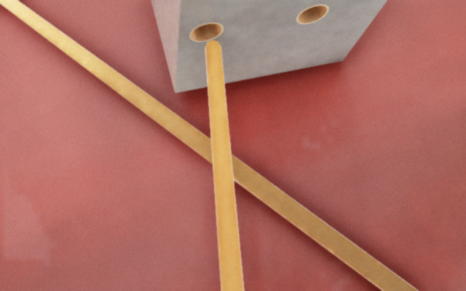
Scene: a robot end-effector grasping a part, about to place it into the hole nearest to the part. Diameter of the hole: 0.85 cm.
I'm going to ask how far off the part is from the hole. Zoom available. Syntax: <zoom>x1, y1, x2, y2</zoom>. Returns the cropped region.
<zoom>120, 0, 300, 180</zoom>
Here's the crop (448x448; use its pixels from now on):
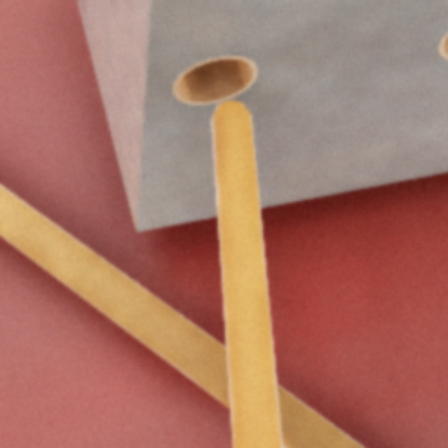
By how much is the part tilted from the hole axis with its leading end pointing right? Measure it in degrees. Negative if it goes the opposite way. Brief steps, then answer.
Leading end at [230, 107]
30 mm back along its center line: [252, 380]
If it were straight, that would be at [306, 370]
The difference has a component of 54.3 px left
At about 10.05 px/mm, that's 54.3 / 10.05 = 5.4 mm
Its rear end leans asin(5.4 / 30) = 10° that way, so its leading end points right
=> 10
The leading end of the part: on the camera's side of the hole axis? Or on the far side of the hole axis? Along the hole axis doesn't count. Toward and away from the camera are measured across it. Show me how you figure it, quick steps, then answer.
Leading end at [230, 107], hole at [215, 81]
Gap along the axis ≈ 5.3 mm
Pushed straight in, it lands at [218, 64]
Its miss has a component of 15.1 px towards the camera
Scale that way ≈ 4.59 px/mm
Offset = 15.1 / 4.59 = 3.3 mm
=> Camera's side
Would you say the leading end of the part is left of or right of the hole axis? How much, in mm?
Right, 0.8 mm
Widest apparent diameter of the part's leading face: 41 px
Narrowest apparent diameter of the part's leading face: 19 px
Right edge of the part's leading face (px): [250, 105]
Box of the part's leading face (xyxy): [210, 97, 250, 116]
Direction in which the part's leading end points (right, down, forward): [-0.08, -0.96, 0.27]
